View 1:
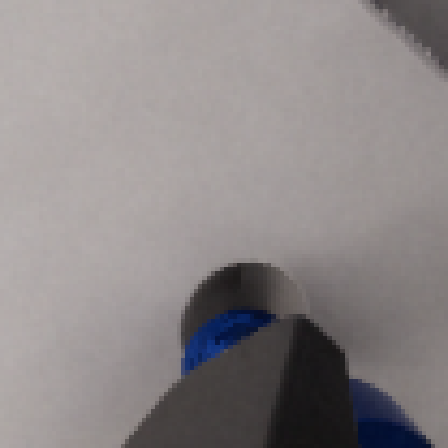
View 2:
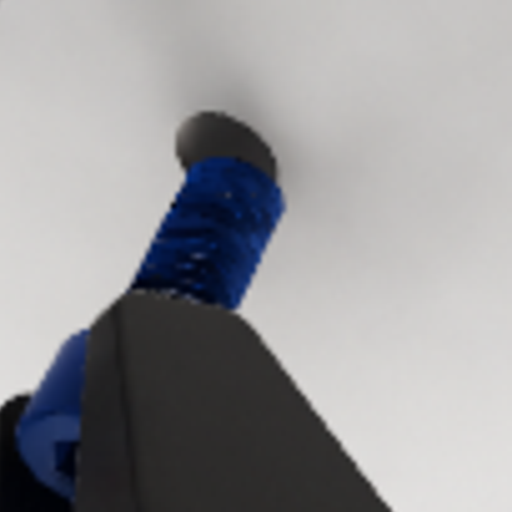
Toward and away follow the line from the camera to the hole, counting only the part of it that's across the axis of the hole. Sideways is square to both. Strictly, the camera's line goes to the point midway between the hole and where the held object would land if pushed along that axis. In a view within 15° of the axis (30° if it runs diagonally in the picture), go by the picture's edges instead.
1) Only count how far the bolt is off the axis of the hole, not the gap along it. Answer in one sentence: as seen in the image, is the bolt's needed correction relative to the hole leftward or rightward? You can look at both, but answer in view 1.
Its needed correction is rightward.
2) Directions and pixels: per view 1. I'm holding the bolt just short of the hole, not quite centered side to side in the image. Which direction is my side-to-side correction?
Rightward.
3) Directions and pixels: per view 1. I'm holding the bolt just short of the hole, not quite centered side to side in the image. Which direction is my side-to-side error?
Leftward.
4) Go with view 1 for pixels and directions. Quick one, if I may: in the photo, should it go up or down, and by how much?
Up, 1.8 mm
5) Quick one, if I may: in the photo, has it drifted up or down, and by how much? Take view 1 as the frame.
Down, 1.8 mm
